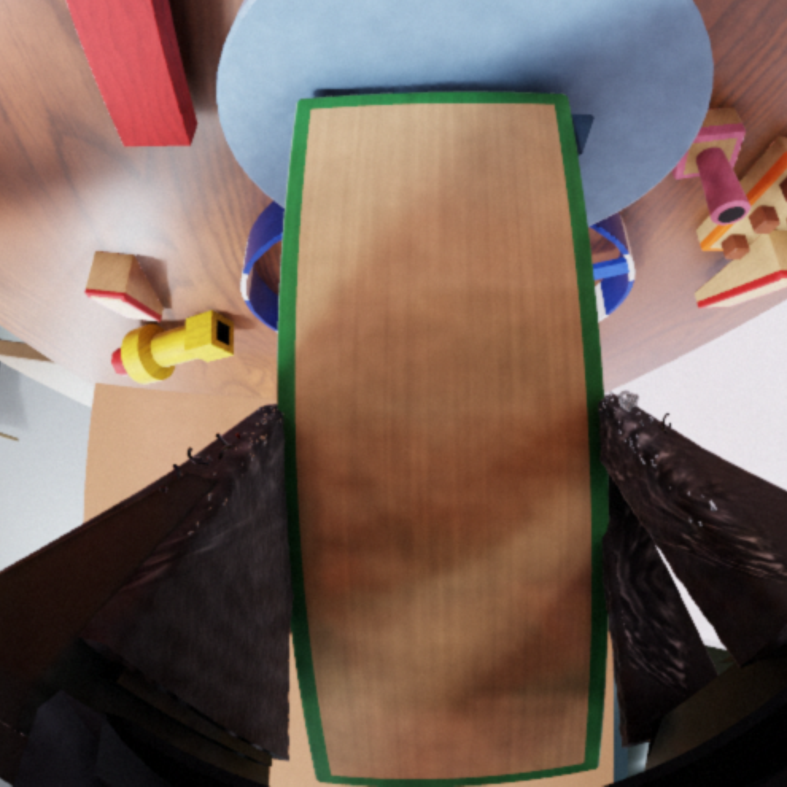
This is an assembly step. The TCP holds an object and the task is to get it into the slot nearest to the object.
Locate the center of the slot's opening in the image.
x=470, y=136
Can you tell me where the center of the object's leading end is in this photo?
x=432, y=108
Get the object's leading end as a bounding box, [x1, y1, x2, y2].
[295, 91, 568, 131]
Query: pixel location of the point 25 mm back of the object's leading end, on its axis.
x=434, y=202
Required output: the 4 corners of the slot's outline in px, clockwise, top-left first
x=343, y=120, x=595, y=114, x=581, y=156, x=353, y=162
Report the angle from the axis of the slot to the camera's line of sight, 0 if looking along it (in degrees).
48
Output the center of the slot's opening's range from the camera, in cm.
13.4 cm
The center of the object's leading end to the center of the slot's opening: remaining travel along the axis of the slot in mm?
2.6 mm
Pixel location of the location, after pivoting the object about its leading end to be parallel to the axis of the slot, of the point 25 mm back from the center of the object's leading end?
x=435, y=191
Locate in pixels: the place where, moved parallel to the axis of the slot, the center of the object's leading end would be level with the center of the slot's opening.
x=432, y=101
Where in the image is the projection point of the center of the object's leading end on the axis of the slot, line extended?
x=470, y=143
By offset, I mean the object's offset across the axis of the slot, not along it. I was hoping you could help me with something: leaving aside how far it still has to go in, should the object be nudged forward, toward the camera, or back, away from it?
back
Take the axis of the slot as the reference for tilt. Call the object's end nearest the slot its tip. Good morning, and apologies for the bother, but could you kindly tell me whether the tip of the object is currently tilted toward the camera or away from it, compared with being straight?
Toward
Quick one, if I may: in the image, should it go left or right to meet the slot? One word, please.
right
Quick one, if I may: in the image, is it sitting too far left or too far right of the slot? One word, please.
left
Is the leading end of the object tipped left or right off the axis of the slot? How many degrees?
1 degree right
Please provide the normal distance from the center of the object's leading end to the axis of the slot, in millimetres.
16.7
